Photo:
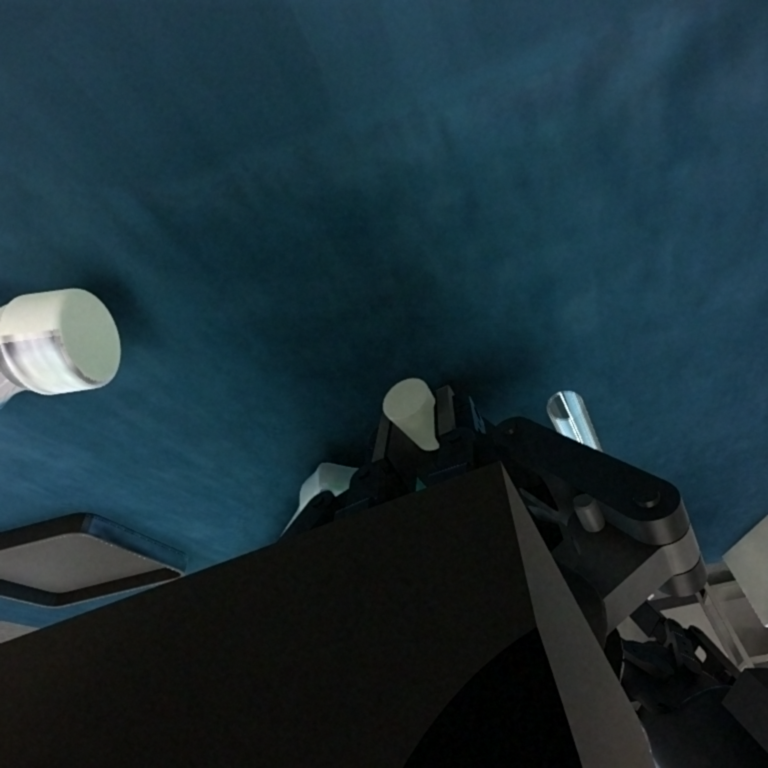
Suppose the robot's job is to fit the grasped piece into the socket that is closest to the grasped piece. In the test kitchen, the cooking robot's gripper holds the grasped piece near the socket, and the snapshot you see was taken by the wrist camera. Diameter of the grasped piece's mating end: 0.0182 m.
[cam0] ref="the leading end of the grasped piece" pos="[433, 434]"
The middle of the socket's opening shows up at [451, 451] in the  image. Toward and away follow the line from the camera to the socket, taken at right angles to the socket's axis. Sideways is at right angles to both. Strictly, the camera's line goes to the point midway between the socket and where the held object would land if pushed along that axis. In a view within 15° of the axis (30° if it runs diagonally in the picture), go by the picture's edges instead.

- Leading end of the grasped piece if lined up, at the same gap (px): [435, 433]
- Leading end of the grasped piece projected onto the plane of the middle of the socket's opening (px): [449, 452]
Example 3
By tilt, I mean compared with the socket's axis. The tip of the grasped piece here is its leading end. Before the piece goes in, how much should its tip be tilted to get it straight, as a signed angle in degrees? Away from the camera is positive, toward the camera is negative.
+4°
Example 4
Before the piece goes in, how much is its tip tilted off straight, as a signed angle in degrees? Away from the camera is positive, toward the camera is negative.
-4°
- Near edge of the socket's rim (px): [464, 466]
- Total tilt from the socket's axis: 5°
